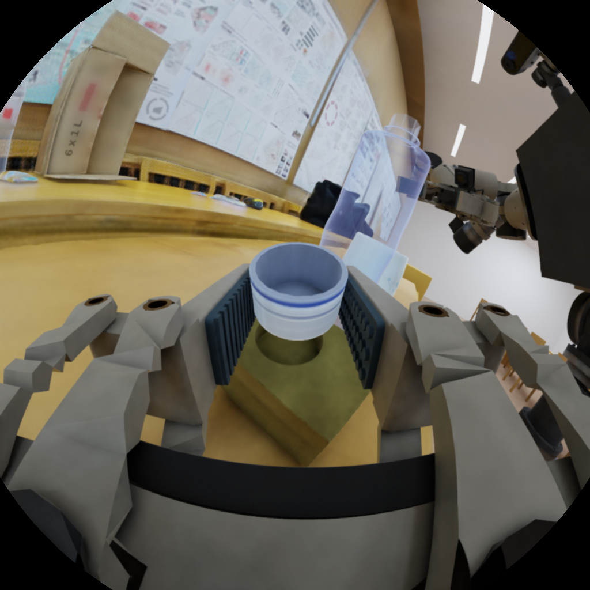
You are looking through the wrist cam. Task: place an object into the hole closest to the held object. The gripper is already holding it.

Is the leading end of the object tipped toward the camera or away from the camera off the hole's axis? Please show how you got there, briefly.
If it were straight, the object would be seen about 48° from end-on
It's seen about 44° from end-on
Its rear end leans 48 - 44 = 4° toward the camera, so its leading end points away from the camera
Answer: away
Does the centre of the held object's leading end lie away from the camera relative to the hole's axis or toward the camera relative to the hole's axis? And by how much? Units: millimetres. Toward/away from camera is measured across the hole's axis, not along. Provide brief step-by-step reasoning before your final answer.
Leading end at [296, 309], hole at [289, 336]
Gap along the axis ≈ 34.2 mm
Pushed straight in, it lands at [288, 359]
Its miss has a component of 22.3 px toward the camera
Scale that way ≈ 1.49 px/mm
Offset = 22.3 / 1.49 = 15.0 mm
Answer: toward, 15.0 mm
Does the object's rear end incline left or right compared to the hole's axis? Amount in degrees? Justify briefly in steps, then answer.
Leading end at [296, 309]
20 mm back along its center line: [298, 268]
If it were straight, that would be at [302, 266]
The difference has a component of 3.5 px left
At about 2.9 px/mm, that's 3.5 / 2.9 = 1.2 mm
Its rear end leans asin(1.2 / 20) = 3° that way, so its leading end points right
Answer: left, 3°
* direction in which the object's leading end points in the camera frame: [-0.04, 0.74, 0.68]
